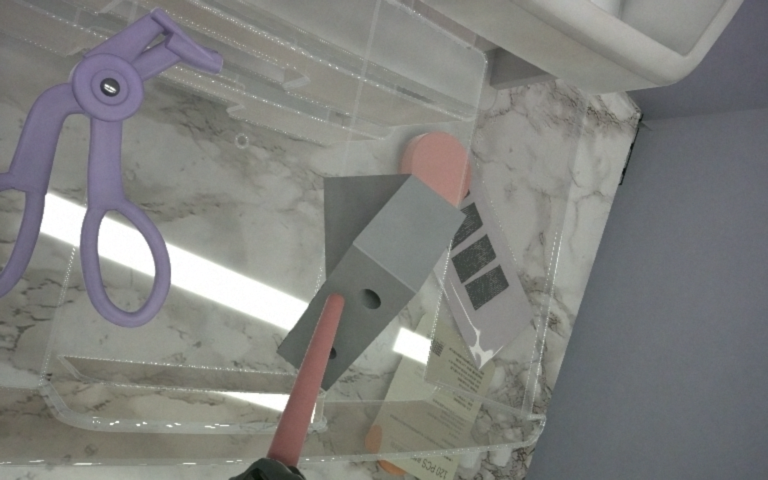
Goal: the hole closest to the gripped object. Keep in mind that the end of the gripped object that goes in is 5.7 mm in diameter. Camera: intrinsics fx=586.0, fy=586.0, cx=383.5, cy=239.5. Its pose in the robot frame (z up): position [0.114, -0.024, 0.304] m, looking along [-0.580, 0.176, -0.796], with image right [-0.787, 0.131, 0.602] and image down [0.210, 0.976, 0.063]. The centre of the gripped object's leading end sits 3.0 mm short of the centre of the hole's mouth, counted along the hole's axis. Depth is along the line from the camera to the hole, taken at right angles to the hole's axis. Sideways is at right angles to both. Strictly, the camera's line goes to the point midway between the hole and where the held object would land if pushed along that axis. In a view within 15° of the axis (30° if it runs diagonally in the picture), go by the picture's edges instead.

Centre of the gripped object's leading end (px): [336, 298]
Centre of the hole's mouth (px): [369, 299]
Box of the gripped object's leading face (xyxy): [328, 291, 345, 304]
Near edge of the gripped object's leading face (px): [340, 292]
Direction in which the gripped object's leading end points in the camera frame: [0.18, -0.63, 0.76]
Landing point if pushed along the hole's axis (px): [342, 291]
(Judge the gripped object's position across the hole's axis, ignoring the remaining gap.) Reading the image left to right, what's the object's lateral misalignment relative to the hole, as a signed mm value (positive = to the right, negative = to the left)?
-7 mm
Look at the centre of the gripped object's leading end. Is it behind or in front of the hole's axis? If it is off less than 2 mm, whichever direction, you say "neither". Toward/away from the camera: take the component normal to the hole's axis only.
Behind
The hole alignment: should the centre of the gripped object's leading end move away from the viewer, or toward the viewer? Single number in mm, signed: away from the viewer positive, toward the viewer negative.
-4
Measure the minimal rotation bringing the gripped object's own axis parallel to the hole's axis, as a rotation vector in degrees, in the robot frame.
[0, 12, -10]
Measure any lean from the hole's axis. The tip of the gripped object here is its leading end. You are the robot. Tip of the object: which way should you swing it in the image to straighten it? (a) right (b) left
a
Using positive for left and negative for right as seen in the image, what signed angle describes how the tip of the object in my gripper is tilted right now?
15°
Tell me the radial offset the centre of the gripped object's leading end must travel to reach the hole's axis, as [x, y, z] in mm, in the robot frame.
[-3.8, 2.2, 7.0]
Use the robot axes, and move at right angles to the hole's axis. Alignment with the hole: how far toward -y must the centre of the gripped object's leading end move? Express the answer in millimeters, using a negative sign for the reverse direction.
-2
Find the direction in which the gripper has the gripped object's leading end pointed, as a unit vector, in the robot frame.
[-0.71, -0.46, -0.54]
